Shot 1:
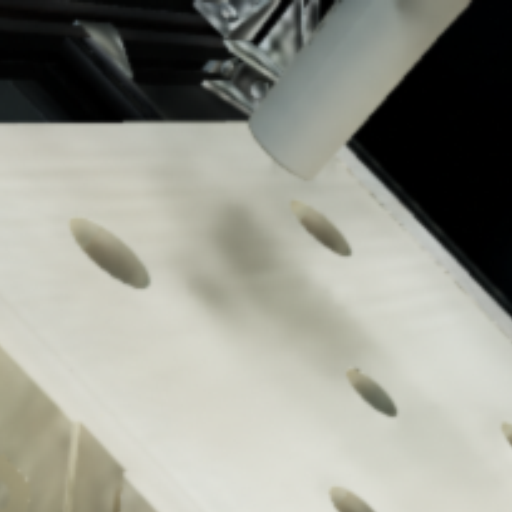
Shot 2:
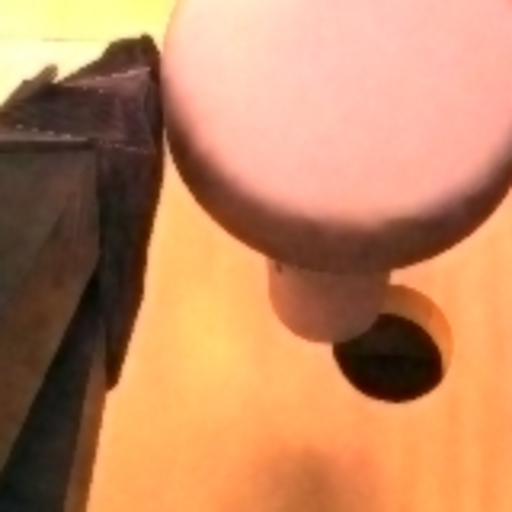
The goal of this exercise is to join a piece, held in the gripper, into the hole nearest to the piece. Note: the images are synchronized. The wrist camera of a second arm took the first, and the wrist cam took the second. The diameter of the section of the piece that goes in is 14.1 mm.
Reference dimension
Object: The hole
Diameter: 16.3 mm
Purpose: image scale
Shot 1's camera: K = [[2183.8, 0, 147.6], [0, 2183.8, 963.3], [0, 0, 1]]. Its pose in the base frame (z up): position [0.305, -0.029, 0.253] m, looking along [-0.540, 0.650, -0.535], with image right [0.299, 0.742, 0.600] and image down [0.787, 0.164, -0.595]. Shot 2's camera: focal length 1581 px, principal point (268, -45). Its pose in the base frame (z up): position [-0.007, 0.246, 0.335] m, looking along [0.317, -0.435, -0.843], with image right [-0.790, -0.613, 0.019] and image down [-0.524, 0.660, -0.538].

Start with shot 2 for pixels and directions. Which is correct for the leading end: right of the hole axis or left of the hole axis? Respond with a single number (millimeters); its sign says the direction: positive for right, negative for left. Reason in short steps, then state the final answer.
Leading end at (326, 288), hole at (393, 342)
Gap along the axis ≈ 30.2 mm
Pushed straight in, it lands at (315, 370)
Its miss has a component of 70.8 px left
Scale that way ≈ 7.51 px/mm
Offset = 70.8 / 7.51 = 9.4 mm
Final answer: -9.4
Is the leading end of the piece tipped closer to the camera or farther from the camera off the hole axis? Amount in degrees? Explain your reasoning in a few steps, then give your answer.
If it were straight, the piece would be seen about 21° from end-on
It's seen about 22° from end-on
Its tail end leans 22 - 21 = 1° farther from the camera, so its leading end points closer to the camera
Final answer: closer, 1°
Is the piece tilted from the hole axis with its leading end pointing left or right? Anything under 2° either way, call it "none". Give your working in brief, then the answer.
Leading end at (326, 288)
50 mm back along its center line: (348, 81)
If it were straight, that would be at (354, 89)
The difference has a component of 7.0 px left
At about 11.07 px/mm, that's 7.0 / 11.07 = 0.6 mm
Its tail end leans asin(0.6 / 50) = 1° that way, so its leading end points right
Final answer: none
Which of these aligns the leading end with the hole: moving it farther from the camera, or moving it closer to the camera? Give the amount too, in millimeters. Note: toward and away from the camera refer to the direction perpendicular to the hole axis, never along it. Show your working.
Shot 2: leading end at (326, 288), hole at (393, 342)
Shot 1: leading end at (280, 150), hole at (110, 252)
Let g be the gap along the axis, d the offset away from shot 2's camera, and s the offset to the right in shot 2
s ≈ -9.4 mm
In shot 2 it looks 3.8 mm out along the axis: 0.34 g + 0.94 d + 0.06 s = 3.8
In shot 1 it looks 28.7 mm out along the axis: 0.94 g - 0.29 d + 0.16 s = 28.7
Solving: g = 30.2 mm, d = -6.3 mm
Final answer: farther, 6.3 mm
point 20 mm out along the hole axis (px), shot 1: (184, 154)
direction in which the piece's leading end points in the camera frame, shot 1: [-0.60, 0.58, 0.55]
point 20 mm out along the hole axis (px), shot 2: (406, 288)
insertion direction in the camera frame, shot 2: [-0.02, 0.54, 0.84]
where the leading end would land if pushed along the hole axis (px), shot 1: (164, 296)
